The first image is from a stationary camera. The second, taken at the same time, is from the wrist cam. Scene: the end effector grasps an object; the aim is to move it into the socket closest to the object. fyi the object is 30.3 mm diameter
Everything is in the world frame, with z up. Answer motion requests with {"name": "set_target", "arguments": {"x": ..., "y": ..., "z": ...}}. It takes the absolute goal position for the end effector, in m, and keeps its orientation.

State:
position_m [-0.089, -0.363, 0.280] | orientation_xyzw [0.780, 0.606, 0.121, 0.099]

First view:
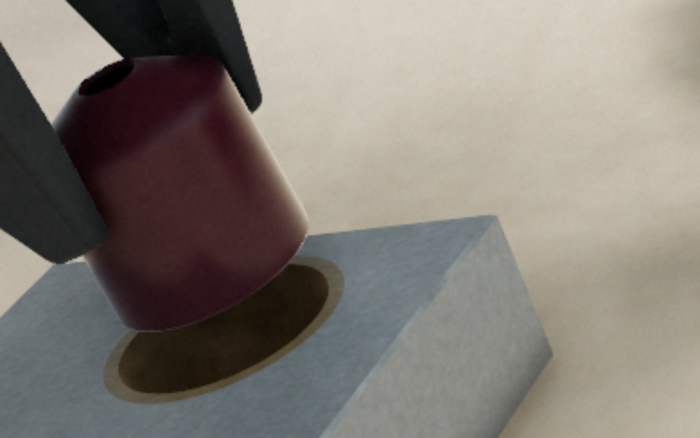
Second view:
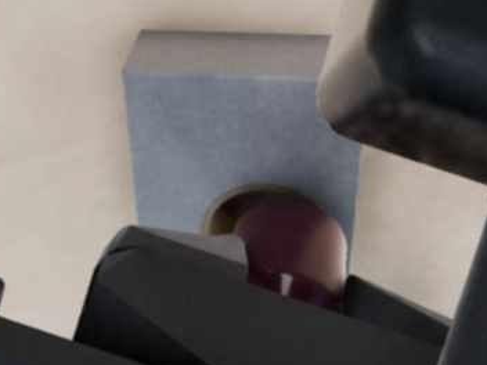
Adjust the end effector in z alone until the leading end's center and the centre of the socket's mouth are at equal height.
{"name": "set_target", "arguments": {"x": -0.089, "y": -0.363, "z": 0.274}}

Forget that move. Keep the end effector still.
{"name": "set_target", "arguments": {"x": -0.089, "y": -0.363, "z": 0.280}}
